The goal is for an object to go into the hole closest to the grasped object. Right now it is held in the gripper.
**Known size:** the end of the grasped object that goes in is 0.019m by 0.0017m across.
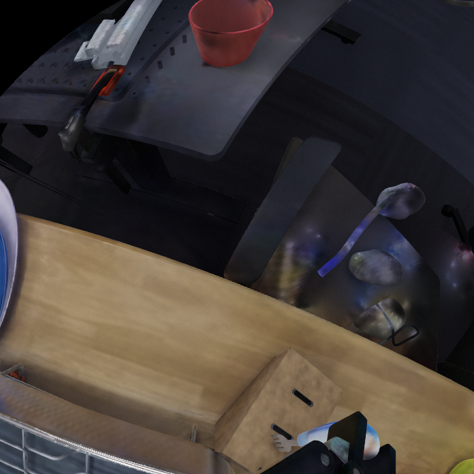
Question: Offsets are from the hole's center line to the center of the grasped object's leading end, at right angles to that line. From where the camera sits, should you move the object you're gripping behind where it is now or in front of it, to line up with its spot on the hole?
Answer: Behind
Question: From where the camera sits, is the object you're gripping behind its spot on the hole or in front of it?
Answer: In front
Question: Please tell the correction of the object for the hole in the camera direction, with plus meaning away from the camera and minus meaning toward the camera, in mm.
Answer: +8.0 mm
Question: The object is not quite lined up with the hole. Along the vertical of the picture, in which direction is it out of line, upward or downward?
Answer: Downward
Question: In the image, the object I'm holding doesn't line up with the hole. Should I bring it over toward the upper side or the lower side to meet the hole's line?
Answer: upper
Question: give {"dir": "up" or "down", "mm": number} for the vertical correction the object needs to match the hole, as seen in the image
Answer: {"dir": "up", "mm": 9.3}
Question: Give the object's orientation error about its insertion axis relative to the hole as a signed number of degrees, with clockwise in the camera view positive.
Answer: 27°
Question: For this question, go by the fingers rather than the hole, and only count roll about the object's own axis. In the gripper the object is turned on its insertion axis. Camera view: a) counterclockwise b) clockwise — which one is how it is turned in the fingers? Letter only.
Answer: b
